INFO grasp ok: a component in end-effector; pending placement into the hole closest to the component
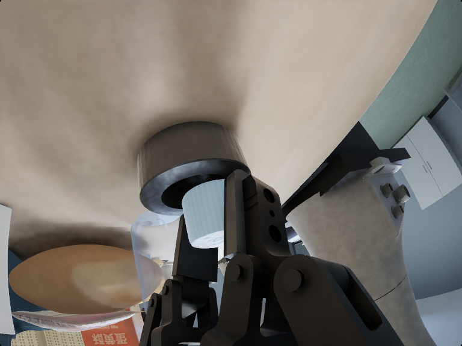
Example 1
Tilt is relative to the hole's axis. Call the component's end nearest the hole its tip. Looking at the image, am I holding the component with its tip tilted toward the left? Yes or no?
No

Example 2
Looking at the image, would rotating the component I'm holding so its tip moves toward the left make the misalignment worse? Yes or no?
No

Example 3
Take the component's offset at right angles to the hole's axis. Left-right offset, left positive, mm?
-8.3 mm

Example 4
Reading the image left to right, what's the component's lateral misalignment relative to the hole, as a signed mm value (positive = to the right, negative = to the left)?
+8.3 mm

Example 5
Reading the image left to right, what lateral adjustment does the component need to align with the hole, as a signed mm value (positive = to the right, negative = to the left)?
-8.3 mm

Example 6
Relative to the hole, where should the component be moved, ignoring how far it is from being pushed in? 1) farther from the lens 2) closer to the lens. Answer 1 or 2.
2

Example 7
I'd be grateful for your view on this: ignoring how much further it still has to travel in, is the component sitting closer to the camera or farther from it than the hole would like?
farther

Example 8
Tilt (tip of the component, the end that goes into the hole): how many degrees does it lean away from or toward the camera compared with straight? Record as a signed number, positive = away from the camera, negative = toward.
2.6°

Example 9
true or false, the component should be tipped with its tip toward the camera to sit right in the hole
true

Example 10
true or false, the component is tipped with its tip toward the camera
false
